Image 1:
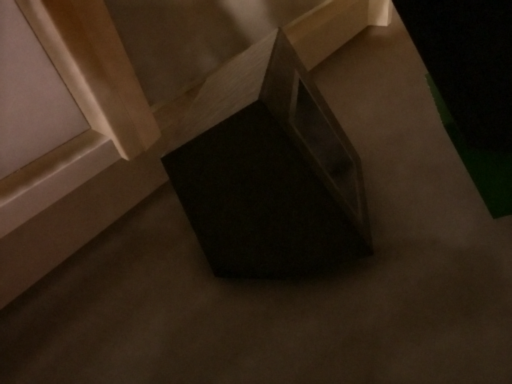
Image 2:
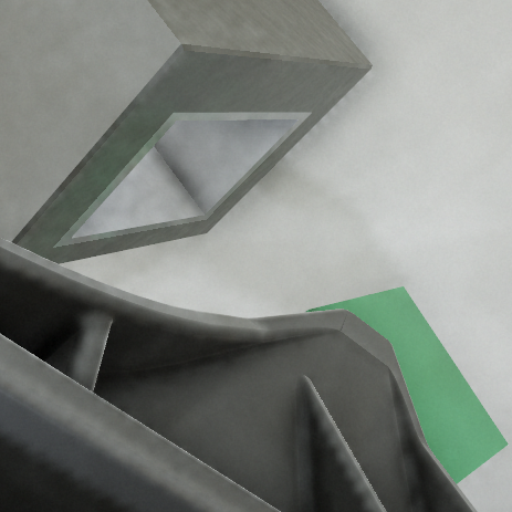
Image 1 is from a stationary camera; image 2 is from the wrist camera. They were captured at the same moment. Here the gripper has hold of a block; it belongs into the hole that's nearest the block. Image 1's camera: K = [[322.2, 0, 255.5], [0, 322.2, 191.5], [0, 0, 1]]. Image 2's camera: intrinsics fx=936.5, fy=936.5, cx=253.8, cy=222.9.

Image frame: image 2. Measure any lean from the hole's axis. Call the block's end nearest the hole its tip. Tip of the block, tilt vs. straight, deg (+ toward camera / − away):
-2°
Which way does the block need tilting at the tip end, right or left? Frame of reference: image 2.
Left
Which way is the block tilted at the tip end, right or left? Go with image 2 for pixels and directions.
Right
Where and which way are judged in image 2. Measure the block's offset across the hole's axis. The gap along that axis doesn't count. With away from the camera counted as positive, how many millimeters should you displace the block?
-15.4 mm
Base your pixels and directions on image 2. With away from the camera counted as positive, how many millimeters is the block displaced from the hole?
15.4 mm
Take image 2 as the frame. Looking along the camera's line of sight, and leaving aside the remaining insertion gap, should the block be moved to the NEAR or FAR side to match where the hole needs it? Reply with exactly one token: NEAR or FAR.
NEAR
